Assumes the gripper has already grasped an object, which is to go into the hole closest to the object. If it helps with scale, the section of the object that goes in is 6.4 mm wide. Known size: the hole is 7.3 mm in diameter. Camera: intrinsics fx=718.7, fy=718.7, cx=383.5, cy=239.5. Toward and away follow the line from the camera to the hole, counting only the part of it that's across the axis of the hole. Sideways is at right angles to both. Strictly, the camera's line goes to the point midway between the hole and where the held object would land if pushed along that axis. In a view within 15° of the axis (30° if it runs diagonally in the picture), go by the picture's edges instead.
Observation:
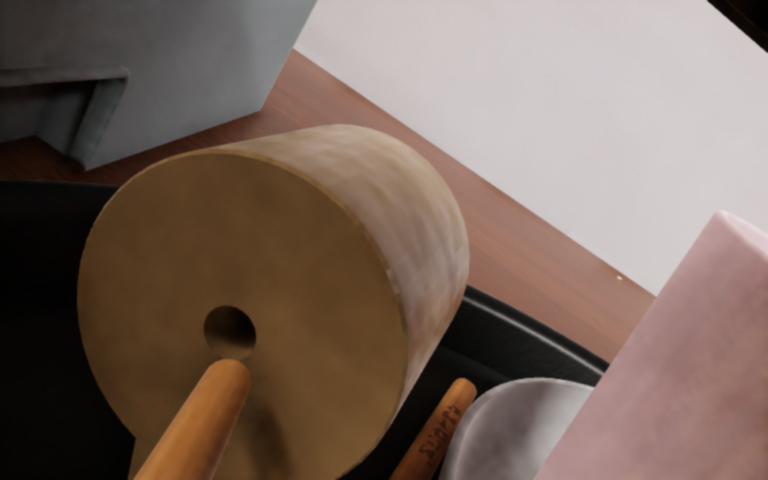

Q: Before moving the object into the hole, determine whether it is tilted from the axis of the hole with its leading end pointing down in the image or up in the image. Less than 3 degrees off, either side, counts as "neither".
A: up
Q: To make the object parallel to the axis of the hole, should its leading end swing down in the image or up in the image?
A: down
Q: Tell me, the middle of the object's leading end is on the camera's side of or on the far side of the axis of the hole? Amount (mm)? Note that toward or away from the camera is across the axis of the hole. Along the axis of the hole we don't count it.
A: 0.0 mm
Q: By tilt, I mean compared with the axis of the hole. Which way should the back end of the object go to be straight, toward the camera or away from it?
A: Away from the camera, by 12.3°.
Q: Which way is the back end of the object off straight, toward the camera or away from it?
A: Toward the camera, by 12.3°.
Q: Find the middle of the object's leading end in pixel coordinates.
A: (229, 377)
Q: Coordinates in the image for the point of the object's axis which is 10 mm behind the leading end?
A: (208, 416)
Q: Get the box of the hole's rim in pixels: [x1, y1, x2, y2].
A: [203, 305, 256, 360]
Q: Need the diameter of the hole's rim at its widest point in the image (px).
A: 58
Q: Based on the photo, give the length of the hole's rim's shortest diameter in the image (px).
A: 49
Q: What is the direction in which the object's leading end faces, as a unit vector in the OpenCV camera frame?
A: [0.01, -0.22, 0.97]
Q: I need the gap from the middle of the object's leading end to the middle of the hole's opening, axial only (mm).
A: 5.4
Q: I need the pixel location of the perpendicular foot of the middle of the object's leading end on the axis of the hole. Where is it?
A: (207, 348)
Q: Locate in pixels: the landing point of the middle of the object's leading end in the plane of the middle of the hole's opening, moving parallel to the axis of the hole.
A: (250, 360)
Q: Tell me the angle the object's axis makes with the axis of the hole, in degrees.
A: 15.5
